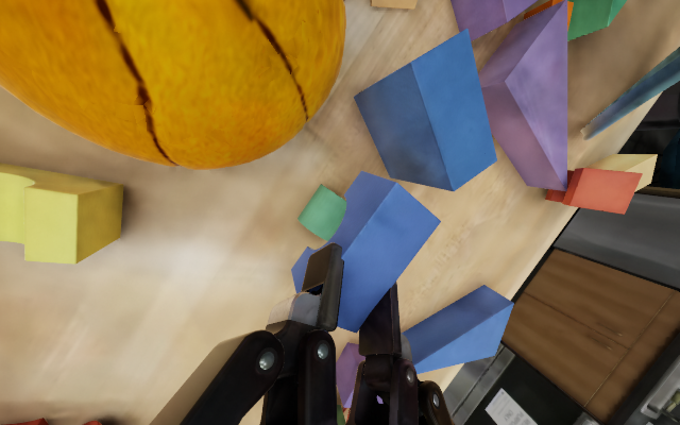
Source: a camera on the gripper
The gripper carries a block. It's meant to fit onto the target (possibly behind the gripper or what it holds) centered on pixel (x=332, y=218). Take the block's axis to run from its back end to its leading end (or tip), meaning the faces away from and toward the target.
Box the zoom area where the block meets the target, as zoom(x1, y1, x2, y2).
zoom(250, 130, 430, 310)
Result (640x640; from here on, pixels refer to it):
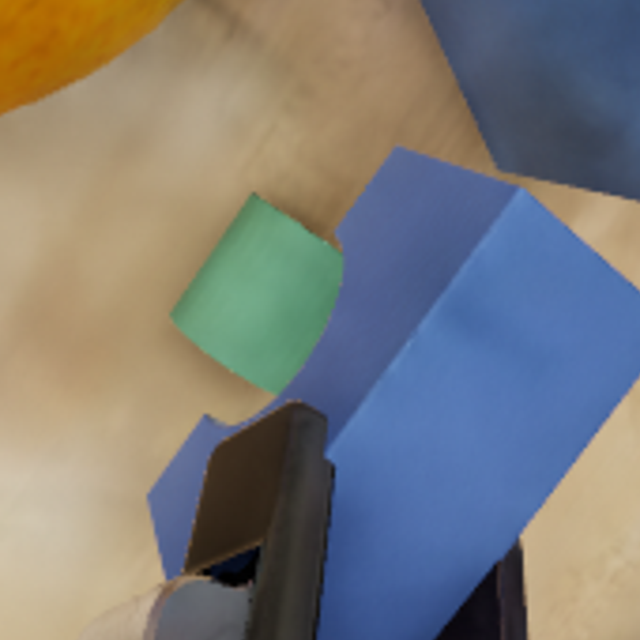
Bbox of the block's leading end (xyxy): [143, 142, 530, 565]
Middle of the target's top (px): (292, 315)
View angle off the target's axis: 23°
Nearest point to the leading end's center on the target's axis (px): (344, 369)
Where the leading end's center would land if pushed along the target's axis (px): (292, 316)
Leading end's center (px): (344, 370)
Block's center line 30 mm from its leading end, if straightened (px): (414, 442)
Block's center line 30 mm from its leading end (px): (417, 452)
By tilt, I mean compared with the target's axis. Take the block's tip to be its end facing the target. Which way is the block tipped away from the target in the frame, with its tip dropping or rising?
rising
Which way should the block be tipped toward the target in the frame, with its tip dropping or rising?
dropping
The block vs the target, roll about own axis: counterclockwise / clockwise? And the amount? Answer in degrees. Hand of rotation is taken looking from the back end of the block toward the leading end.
Clockwise, 1°
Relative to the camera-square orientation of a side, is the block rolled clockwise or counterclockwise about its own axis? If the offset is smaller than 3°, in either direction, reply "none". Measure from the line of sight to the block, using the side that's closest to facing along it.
Counterclockwise
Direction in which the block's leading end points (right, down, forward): [-0.33, -0.31, 0.89]
